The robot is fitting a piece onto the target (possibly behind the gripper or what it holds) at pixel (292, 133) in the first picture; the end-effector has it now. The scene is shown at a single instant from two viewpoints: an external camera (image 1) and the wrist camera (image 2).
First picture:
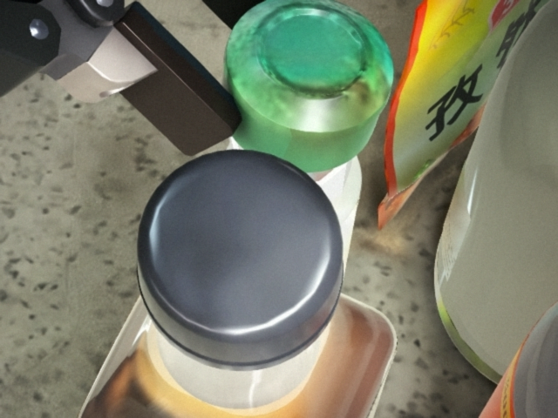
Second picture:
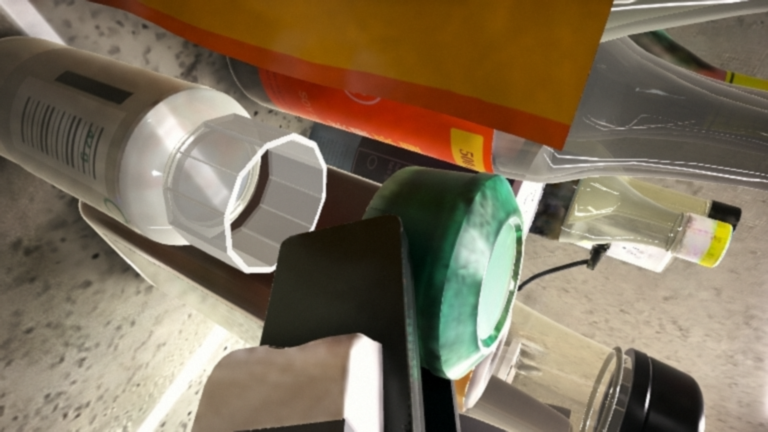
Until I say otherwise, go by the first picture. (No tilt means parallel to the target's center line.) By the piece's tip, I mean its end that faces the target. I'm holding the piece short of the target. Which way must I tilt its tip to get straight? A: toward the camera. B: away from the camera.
B
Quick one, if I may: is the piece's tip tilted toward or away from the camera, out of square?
Toward
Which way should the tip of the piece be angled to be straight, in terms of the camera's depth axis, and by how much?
Away from the camera, 8°
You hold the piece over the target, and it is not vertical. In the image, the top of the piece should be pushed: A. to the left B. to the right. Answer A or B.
A
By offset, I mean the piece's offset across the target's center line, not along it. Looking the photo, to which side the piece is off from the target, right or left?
Right
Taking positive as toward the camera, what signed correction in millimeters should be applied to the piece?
-6.4 mm
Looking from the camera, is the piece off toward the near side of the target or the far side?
Near side
